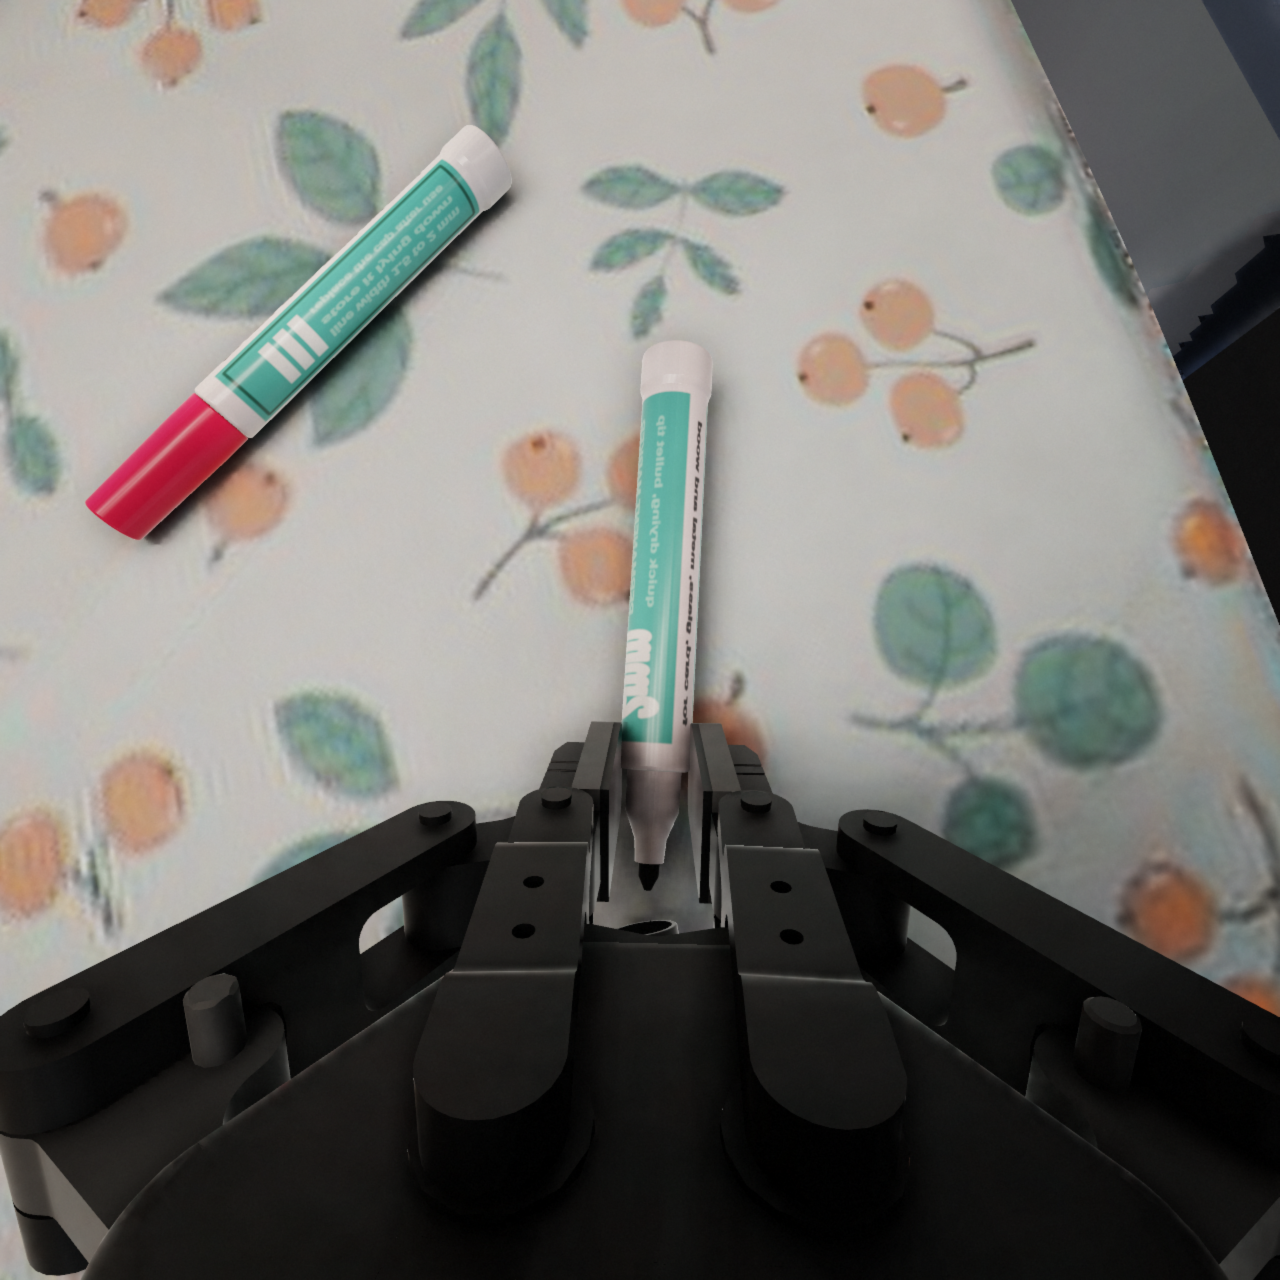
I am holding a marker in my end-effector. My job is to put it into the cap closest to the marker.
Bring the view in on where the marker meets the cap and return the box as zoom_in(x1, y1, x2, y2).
zoom_in(560, 720, 790, 950)
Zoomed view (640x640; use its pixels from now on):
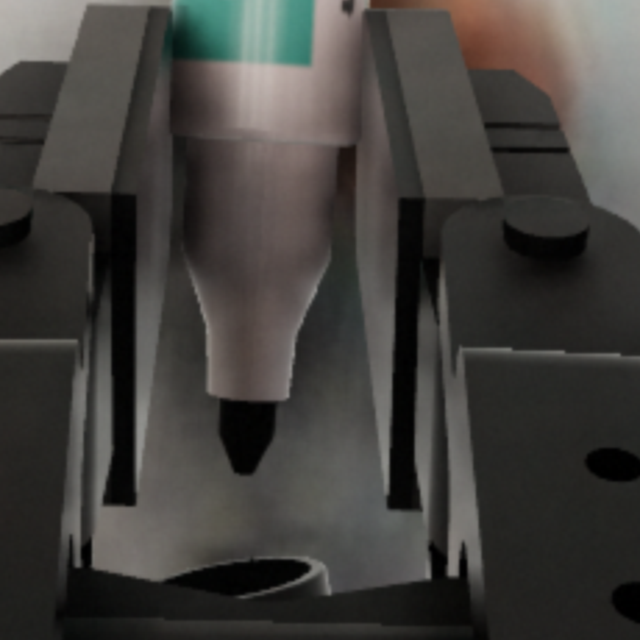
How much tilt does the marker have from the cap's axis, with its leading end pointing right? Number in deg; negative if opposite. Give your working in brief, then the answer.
Leading end at (243, 472)
30 mm back along its center line: (265, 90)
If it were straight, that would be at (189, 94)
The difference has a component of 75.7 px right
At about 12.18 px/mm, that's 75.7 / 12.18 = 6.2 mm
Its back end leans asin(6.2 / 30) = 12° that way, so its leading end points left
=> -12
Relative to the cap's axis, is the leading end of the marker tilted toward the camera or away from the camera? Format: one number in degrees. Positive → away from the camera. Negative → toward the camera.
3
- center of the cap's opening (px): (230, 579)
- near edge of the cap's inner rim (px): (232, 597)
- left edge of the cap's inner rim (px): (148, 593)
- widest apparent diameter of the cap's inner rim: 163 px
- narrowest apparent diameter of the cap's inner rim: 34 px
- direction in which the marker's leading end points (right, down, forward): [-0.06, 0.99, -0.16]
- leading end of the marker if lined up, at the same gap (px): (215, 477)
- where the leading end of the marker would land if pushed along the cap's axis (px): (258, 575)
